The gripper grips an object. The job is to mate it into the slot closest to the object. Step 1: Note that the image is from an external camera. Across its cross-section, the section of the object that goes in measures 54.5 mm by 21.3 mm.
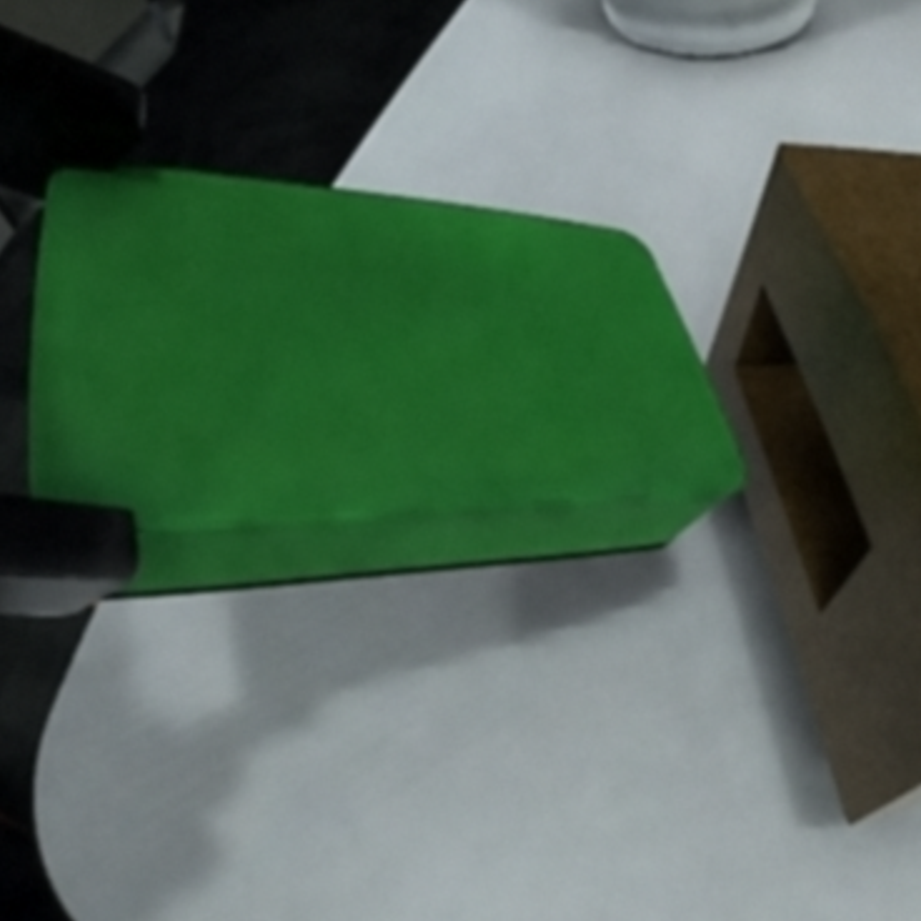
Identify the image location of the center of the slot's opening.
(792, 441)
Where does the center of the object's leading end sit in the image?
(664, 384)
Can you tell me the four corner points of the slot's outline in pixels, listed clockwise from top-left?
(762, 282), (872, 547), (819, 615), (731, 365)
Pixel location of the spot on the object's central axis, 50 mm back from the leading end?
(404, 376)
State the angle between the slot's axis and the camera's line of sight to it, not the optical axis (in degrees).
64.6°
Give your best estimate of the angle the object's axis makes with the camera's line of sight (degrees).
49.0°
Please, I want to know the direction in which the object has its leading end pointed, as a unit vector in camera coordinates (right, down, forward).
[0.79, 0.01, 0.61]
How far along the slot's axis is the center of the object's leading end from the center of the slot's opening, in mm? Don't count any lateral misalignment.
18.5 mm
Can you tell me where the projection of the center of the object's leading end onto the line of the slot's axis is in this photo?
(690, 449)
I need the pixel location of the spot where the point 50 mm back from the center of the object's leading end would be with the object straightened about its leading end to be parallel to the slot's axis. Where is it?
(380, 399)
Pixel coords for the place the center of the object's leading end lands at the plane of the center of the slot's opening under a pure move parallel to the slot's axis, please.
(758, 379)
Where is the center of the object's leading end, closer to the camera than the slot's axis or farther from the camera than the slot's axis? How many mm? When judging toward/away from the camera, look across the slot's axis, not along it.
farther, 12.7 mm
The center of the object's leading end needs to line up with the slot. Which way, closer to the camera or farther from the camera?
closer
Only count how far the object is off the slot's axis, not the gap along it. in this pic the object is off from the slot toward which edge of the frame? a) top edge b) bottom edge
a
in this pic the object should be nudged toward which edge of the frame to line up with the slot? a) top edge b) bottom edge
b
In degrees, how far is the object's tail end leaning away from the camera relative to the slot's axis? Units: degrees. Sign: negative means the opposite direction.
-24.2
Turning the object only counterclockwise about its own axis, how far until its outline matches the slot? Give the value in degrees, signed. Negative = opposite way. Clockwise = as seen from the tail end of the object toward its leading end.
7.3
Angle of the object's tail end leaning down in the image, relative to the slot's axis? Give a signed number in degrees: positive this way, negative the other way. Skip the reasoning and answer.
-2.7
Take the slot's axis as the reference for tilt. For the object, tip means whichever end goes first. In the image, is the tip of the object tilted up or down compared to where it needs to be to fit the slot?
down
